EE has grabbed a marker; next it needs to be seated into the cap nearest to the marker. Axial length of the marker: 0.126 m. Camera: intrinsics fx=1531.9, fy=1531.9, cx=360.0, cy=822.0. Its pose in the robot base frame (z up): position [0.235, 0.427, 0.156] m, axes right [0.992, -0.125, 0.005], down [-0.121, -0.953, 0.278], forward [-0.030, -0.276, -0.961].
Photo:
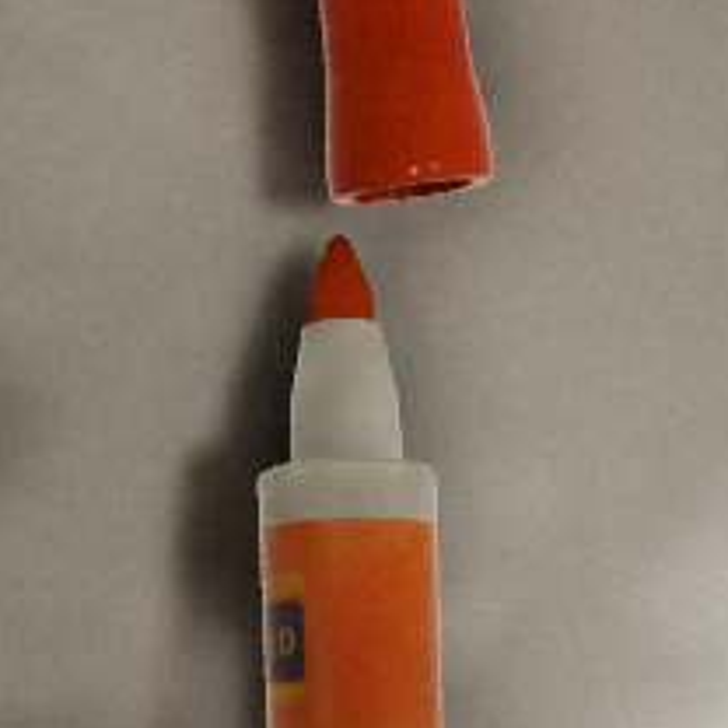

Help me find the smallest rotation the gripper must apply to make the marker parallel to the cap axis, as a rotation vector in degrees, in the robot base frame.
[13, 0, 5]

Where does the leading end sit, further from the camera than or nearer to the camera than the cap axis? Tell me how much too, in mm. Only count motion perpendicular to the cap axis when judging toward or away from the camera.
Unclear from this view: probably between 4.0 mm nearer and 8.0 mm further. I'd look again from closer, or from another side.

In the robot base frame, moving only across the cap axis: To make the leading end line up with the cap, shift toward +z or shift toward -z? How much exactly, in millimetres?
Can't tell exactly from this view: somewhere between 0.0 mm and 11.0 mm +z. A closer look or another angle would help.

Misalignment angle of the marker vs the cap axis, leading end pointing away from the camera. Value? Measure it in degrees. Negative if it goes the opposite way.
13

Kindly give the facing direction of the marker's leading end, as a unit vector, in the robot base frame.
[0.09, 0.97, -0.23]

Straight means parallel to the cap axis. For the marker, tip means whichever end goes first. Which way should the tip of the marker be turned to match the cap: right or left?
Left

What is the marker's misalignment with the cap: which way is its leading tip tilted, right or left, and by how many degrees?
Right, 5 degrees

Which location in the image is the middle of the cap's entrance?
(412, 190)

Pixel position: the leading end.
(338, 233)

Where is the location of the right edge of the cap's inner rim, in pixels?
(474, 182)

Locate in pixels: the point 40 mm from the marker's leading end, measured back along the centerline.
(353, 671)

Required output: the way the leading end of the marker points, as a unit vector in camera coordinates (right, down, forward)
[-0.03, -1.00, -0.05]

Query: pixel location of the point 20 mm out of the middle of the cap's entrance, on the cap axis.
(436, 420)

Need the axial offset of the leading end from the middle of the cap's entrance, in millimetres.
2.5 mm

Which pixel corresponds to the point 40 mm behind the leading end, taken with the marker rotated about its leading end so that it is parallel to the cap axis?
(390, 662)

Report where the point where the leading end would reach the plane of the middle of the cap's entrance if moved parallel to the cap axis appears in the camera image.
(334, 204)
